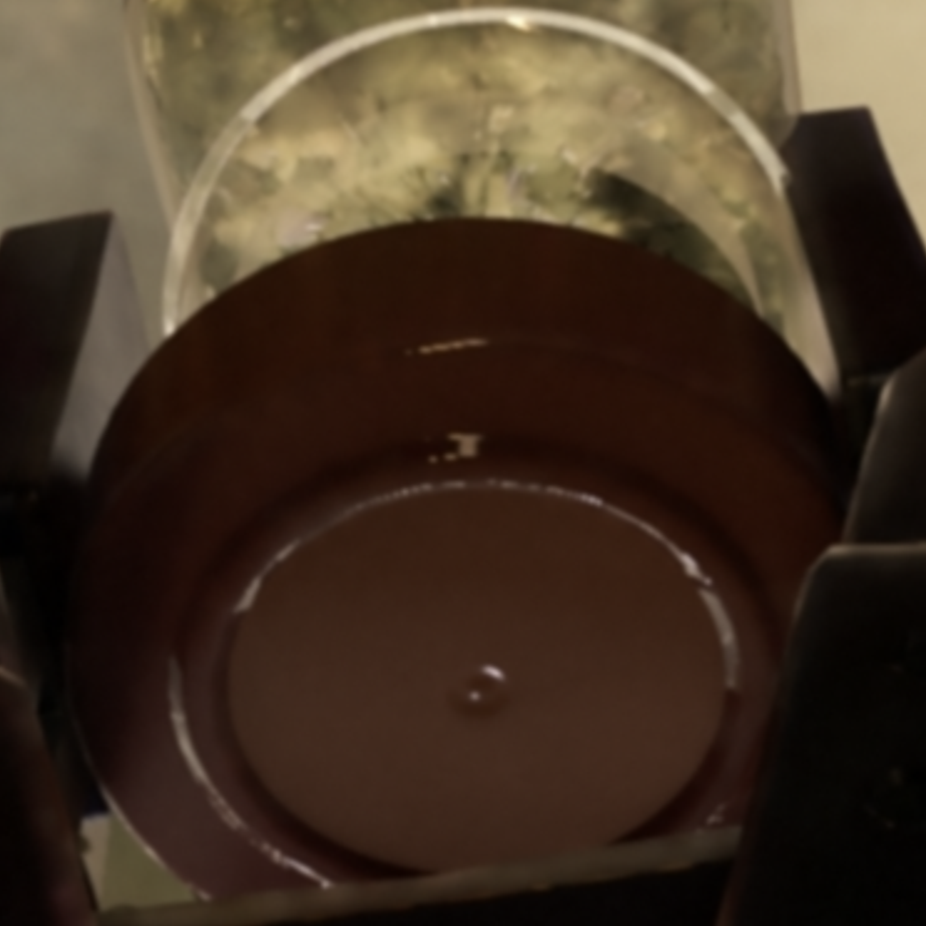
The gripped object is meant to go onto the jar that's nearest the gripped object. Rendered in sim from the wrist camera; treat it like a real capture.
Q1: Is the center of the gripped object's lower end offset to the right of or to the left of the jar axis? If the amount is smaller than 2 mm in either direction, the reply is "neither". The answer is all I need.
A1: neither
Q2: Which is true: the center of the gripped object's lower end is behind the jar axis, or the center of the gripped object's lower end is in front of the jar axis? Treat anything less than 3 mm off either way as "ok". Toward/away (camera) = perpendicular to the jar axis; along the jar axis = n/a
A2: Behind
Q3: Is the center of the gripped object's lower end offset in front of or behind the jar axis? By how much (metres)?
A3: Behind, 0.007 m
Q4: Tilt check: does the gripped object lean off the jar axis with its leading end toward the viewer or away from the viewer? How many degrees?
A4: Toward, 2.3°
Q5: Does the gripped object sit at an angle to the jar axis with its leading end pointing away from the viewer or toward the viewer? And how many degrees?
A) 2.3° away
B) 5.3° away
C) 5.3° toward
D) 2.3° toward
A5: D
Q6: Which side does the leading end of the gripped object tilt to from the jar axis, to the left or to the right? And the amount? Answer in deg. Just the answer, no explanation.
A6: Left, 0.6°
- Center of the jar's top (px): (498, 403)
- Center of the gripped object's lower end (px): (475, 556)
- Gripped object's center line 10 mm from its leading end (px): (478, 664)
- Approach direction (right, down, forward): [-0.05, -0.56, 0.83]
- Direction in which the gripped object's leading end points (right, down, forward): [-0.06, -0.59, 0.80]
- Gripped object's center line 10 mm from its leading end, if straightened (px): (476, 658)
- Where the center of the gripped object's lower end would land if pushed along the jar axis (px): (474, 509)
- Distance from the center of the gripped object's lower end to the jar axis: 0.007 m
